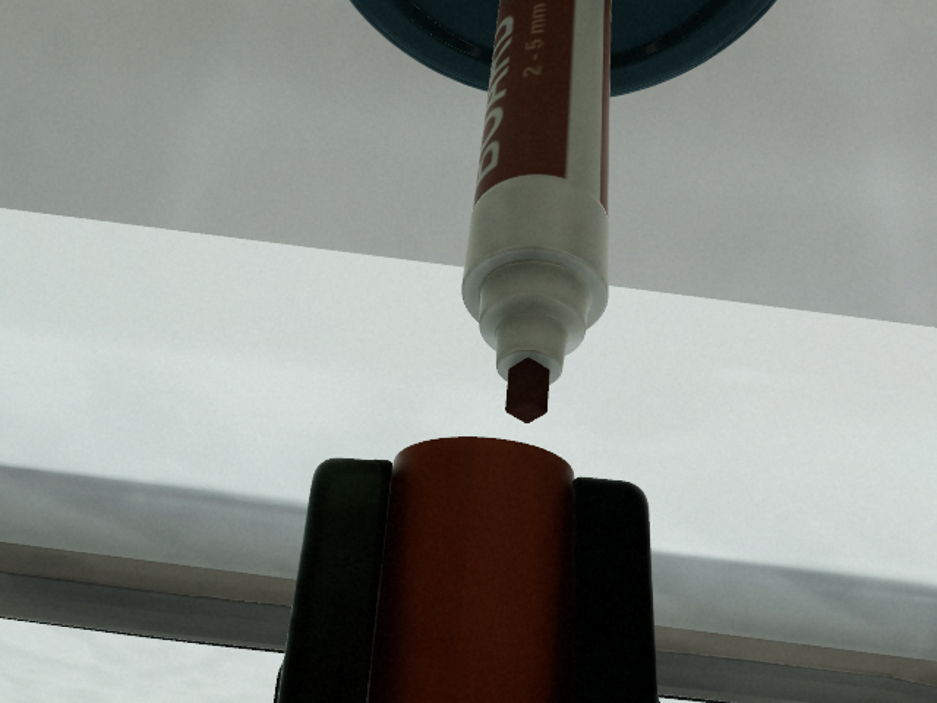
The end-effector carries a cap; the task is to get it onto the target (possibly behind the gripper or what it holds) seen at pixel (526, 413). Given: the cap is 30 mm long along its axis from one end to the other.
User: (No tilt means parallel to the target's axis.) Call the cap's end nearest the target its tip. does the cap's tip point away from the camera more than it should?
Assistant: no

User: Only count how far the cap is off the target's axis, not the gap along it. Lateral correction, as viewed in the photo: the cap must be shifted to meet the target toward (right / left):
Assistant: Right

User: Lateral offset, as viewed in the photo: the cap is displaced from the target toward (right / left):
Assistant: Left

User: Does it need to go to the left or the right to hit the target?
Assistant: right

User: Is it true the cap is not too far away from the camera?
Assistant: Yes

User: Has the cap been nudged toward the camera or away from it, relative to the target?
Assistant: Toward it
